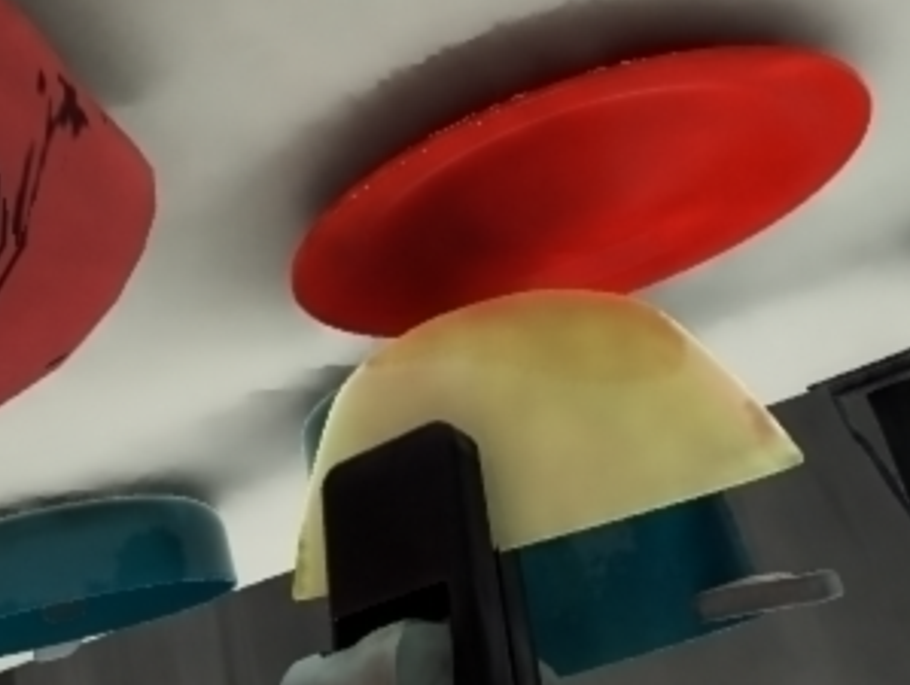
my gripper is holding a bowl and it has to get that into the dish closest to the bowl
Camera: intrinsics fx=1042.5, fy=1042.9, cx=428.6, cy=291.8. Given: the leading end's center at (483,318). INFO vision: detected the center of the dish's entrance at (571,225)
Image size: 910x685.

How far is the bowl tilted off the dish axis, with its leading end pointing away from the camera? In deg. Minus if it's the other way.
-6

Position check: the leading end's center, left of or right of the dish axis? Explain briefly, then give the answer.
Leading end at (483,318), dish at (571,225)
Gap along the axis ≈ 11.3 mm
Pushed straight in, it lands at (464,257)
Its miss has a component of 111.5 px left
Scale that way ≈ 5.9 px/mm
Offset = 111.5 / 5.9 = 18.9 mm
Answer: Left

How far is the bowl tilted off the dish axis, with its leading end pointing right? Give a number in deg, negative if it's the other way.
1
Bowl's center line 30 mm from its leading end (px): (534,494)
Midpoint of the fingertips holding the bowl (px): (412,456)
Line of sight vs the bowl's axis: 80 degrees
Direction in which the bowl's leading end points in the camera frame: [-0.26, -0.94, 0.22]
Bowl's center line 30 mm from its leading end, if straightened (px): (536,492)
